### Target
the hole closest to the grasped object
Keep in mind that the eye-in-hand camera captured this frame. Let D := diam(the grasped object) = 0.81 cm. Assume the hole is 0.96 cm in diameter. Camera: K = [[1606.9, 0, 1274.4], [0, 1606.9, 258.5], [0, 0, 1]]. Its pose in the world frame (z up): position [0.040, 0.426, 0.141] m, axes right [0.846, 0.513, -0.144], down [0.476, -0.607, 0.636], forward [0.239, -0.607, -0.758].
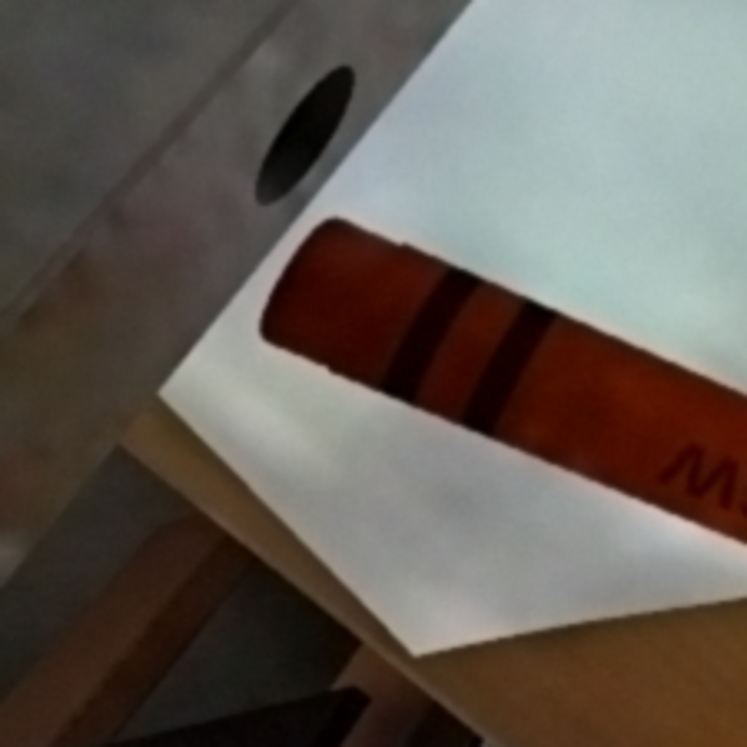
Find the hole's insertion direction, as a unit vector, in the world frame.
[-1.00, 0.00, 0.00]
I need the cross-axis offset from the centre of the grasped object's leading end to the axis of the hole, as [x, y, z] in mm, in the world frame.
[0.0, -1.1, -10.1]
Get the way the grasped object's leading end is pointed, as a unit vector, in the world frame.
[-1.00, 0.01, 0.06]
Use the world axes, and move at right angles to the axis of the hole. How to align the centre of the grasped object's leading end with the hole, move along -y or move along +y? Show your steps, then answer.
Move down in the image ≈ -7.3 mm, along [0.00, -0.61, 0.79]
Move farther from the camera ≈ 7.1 mm, along [0.00, -0.79, -0.61]
y: -7.3 × -0.61 + 7.1 × -0.79 = -1.2 mm
Answer: -y
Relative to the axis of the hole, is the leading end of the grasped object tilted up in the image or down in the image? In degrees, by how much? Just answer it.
2 degrees down
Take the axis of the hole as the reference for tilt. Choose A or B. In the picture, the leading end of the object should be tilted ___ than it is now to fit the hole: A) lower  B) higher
B
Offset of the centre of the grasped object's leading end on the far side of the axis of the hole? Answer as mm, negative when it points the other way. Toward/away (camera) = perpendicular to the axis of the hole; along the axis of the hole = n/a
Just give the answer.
-7.1
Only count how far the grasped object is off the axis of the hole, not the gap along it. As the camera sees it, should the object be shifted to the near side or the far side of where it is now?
the far side
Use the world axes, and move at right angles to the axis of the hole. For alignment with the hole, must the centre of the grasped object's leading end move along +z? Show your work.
Move down in the image ≈ -7.3 mm, along [0.00, -0.61, 0.79]
Move farther from the camera ≈ 7.1 mm, along [0.00, -0.79, -0.61]
z: -7.3 × 0.79 + 7.1 × -0.61 = -10.1 mm
Answer: no
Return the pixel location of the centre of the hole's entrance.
(306, 135)
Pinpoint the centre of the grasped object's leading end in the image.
(295, 275)
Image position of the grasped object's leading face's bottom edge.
(257, 339)
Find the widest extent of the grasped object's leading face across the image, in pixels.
146
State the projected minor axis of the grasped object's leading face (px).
30
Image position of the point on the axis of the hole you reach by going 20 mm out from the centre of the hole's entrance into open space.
(621, 292)
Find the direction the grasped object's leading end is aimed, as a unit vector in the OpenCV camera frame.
[-0.85, -0.44, -0.29]
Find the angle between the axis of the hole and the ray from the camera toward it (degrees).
75
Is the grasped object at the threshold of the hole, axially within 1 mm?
no
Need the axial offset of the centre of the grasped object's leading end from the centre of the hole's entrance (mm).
5.3
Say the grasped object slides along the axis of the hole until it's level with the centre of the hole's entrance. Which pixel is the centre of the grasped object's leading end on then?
(198, 229)
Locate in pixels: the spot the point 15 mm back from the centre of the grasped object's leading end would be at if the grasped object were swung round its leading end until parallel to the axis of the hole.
(552, 398)
